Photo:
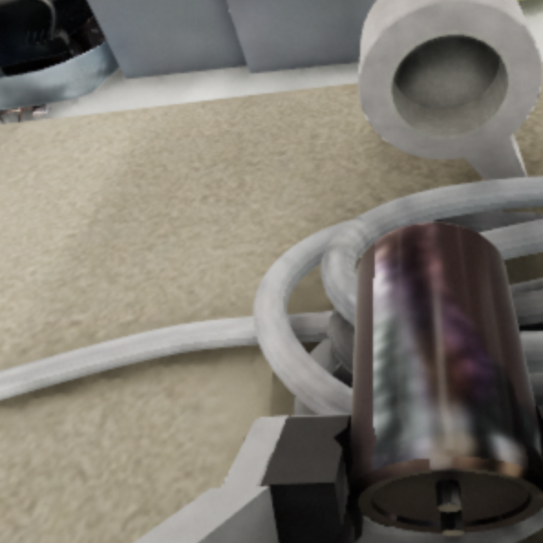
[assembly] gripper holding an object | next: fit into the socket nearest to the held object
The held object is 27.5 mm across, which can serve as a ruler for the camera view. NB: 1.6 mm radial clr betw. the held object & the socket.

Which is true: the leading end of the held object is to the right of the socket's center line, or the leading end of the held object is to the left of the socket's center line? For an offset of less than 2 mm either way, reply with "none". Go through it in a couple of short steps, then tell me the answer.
Leading end at (429, 267), socket at (449, 88)
Gap along the axis ≈ 58.5 mm
Pushed straight in, it lands at (416, 101)
Its miss has a component of 34.7 px to the left
Scale that way ≈ 3.76 px/mm
Offset = 34.7 / 3.76 = 9.2 mm
Answer: Left
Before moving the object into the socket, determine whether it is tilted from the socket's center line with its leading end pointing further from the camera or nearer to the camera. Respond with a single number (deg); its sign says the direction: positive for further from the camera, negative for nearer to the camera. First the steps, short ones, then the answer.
Leading end at (429, 267)
30 mm back along its center line: (443, 424)
If it were straight, that would be at (442, 422)
The difference has a component of 2.5 px further from the camera
At about 3.19 px/mm, that's 2.5 / 3.19 = 0.8 mm
Its rear end leans asin(0.8 / 30) = 2° that way, so its leading end points nearer to the camera
Answer: -2
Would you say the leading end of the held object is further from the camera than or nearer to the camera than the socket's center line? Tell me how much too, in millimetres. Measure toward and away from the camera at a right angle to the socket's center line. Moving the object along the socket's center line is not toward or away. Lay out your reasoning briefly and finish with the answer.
Leading end at (429, 267), socket at (449, 88)
Gap along the axis ≈ 58.5 mm
Pushed straight in, it lands at (416, 101)
Its miss has a component of 7.8 px further from the camera
Scale that way ≈ 3.19 px/mm
Offset = 7.8 / 3.19 = 2.4 mm
Answer: Further, 2.4 mm
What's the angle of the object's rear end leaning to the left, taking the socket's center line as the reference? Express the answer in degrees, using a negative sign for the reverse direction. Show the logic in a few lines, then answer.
Leading end at (429, 267)
30 mm back along its center line: (443, 424)
If it were straight, that would be at (442, 422)
The difference has a component of 0.6 px to the right
At about 6.73 px/mm, that's 0.6 / 6.73 = 0.1 mm
Its rear end leans asin(0.1 / 30) = 0° that way
Answer: 0
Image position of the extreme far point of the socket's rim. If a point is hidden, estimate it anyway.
(454, 135)
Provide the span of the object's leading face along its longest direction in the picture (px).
143 px
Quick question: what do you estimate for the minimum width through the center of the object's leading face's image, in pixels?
91 px
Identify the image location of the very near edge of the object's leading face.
(421, 218)
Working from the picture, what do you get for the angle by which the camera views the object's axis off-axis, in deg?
51 degrees
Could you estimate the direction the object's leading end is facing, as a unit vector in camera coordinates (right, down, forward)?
[0.02, -0.67, 0.74]
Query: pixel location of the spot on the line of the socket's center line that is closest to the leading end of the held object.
(477, 253)
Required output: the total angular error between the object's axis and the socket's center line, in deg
1 degree
